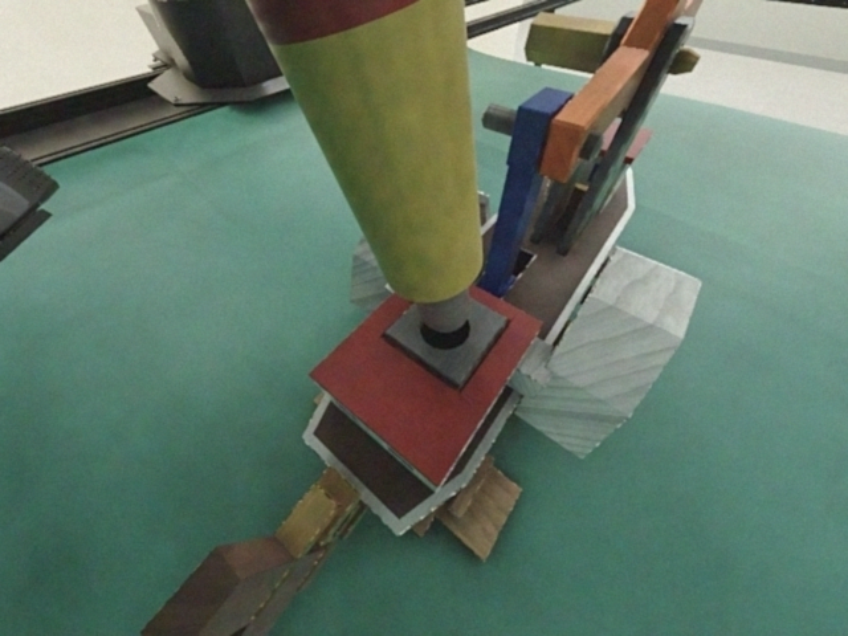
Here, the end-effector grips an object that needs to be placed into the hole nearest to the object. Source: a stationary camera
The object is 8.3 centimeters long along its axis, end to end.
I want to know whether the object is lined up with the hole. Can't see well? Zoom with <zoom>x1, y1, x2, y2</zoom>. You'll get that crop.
<zoom>350, 100, 670, 420</zoom>
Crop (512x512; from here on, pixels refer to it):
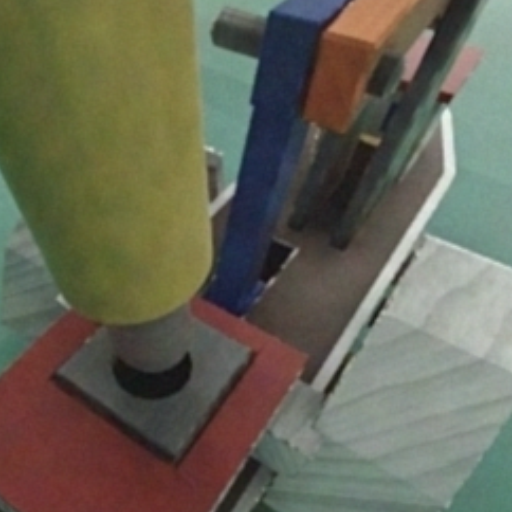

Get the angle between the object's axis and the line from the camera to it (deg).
35

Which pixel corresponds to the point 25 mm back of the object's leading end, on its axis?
(126, 241)

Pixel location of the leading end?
(155, 344)

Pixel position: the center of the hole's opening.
(151, 363)

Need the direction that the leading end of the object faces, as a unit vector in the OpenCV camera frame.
[0.22, 0.54, 0.81]

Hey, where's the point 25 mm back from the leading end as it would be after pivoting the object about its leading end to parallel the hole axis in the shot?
(163, 236)

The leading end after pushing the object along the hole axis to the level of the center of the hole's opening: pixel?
(154, 355)

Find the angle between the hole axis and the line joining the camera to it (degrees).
32

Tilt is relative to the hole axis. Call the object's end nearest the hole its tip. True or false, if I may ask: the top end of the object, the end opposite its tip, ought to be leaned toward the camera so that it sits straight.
False

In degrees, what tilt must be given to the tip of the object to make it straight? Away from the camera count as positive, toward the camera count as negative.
-2°

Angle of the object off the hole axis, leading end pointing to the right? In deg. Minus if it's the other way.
11
